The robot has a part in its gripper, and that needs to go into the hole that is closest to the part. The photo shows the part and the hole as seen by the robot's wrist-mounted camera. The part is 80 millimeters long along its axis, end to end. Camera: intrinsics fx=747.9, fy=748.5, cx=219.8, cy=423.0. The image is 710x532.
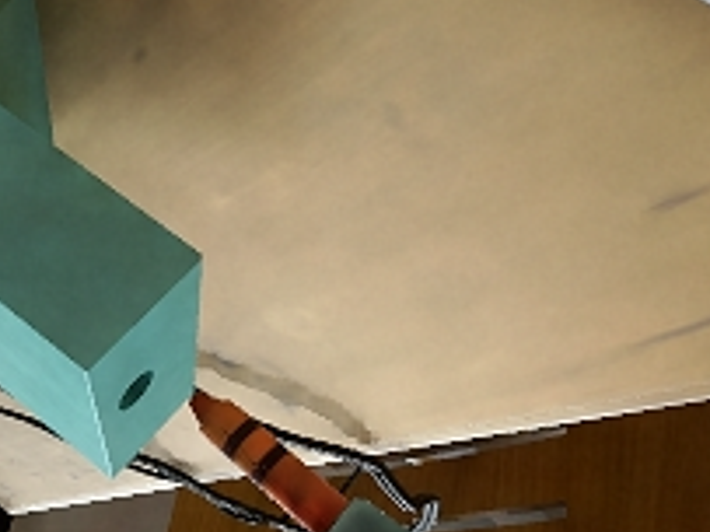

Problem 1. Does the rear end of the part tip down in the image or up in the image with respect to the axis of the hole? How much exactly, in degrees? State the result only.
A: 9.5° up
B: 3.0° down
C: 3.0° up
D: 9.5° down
B
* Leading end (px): (193, 397)
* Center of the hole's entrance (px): (136, 390)
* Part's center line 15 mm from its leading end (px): (257, 453)
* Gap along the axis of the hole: 8.9 mm
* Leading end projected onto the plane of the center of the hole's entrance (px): (155, 367)
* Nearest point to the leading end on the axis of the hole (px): (174, 421)
